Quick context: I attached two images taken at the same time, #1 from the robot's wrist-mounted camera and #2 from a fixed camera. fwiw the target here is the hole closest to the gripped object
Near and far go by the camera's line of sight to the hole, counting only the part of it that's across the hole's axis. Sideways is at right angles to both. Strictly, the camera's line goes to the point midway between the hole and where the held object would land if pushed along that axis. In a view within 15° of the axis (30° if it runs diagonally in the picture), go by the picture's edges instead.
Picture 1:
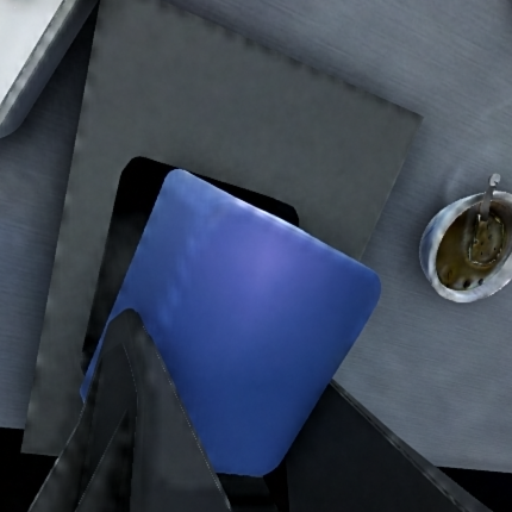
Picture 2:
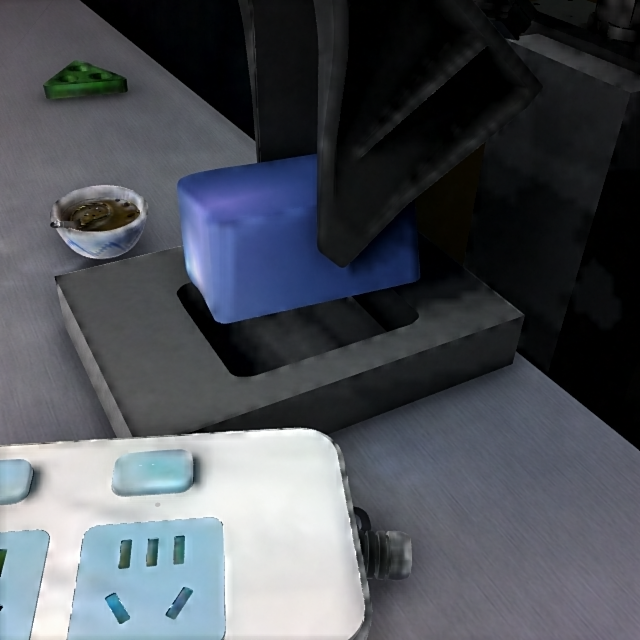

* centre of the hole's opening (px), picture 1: (187, 295)
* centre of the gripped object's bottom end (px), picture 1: (199, 314)
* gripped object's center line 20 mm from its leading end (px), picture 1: (226, 342)
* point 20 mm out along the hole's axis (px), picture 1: (199, 318)
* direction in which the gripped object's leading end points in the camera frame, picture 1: [-0.39, -0.47, 0.79]
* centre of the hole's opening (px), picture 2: (295, 303)
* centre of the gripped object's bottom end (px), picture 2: (297, 273)
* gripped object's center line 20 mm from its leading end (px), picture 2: (293, 222)
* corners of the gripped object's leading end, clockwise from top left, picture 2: (182, 266), (360, 231), (424, 281), (216, 328)
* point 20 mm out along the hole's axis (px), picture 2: (296, 257)
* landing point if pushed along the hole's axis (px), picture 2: (297, 298)
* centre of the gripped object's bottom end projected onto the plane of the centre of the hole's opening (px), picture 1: (193, 302)
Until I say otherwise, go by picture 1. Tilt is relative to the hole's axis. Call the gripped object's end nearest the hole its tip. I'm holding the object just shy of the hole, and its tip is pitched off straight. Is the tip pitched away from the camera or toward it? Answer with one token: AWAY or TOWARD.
TOWARD
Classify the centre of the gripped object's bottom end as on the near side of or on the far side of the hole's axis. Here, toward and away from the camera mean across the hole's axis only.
far side
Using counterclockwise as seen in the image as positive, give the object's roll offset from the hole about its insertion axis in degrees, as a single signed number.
-8.6
